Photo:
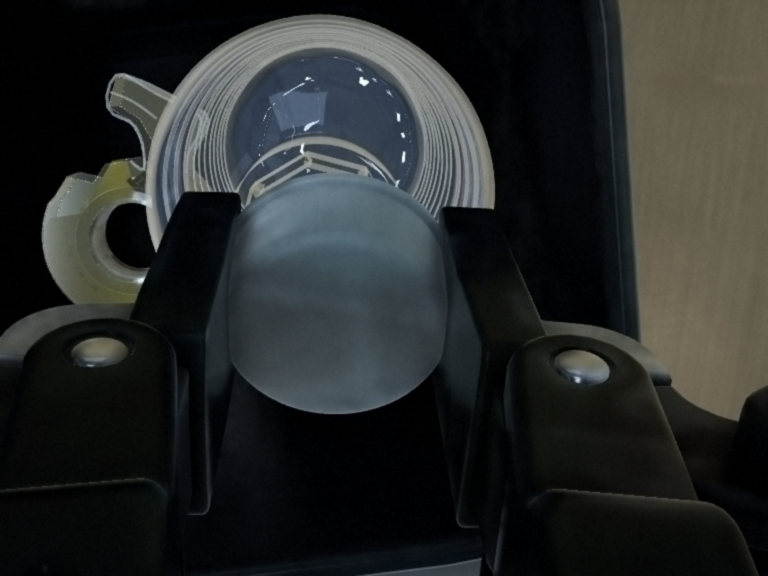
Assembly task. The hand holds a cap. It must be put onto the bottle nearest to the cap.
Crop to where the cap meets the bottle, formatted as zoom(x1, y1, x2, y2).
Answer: zoom(40, 60, 440, 460)
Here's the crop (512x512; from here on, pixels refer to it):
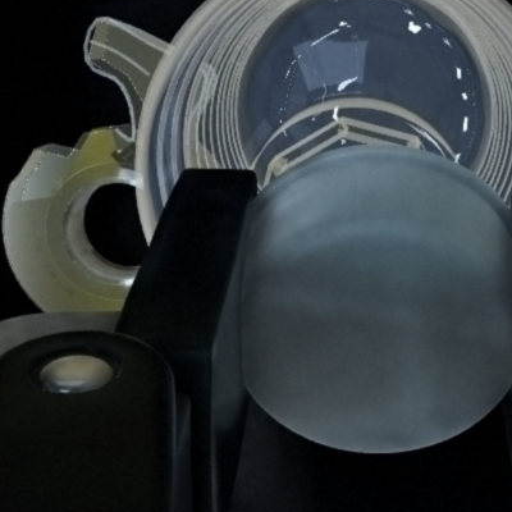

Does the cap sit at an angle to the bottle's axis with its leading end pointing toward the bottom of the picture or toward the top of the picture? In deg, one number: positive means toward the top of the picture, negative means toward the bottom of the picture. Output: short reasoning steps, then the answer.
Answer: Leading end at [379, 273]
10 mm back along its center line: [378, 335]
If it were straight, that would be at [380, 295]
The difference has a component of 42.4 px toward the bottom of the picture
At about 10.66 px/mm, that's 42.4 / 10.66 = 4.0 mm
Its rear end leans asin(4.0 / 10) = 24° that way, so its leading end points toward the top of the picture
Answer: 24

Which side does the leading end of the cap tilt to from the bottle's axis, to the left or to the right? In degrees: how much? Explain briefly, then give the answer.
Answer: Leading end at [379, 273]
10 mm back along its center line: [378, 335]
If it were straight, that would be at [380, 295]
The difference has a component of 2.2 px to the left
At about 10.98 px/mm, that's 2.2 / 10.98 = 0.2 mm
Its rear end leans asin(0.2 / 10) = 1° that way, so its leading end points to the right
Answer: right, 1 degree

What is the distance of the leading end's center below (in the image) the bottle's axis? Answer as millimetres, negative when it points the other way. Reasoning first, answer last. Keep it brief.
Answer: Leading end at [379, 273], bottle at [356, 229]
Gap along the axis ≈ 7.2 mm
Pushed straight on, it lands at [379, 259]
Its miss has a component of 29.5 px toward the bottom of the picture
Scale that way ≈ 9.43 px/mm
Offset = 29.5 / 9.43 = 3.1 mm
Answer: 3.1
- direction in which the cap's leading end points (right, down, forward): [-0.03, -0.59, 0.81]
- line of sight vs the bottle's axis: 10 degrees
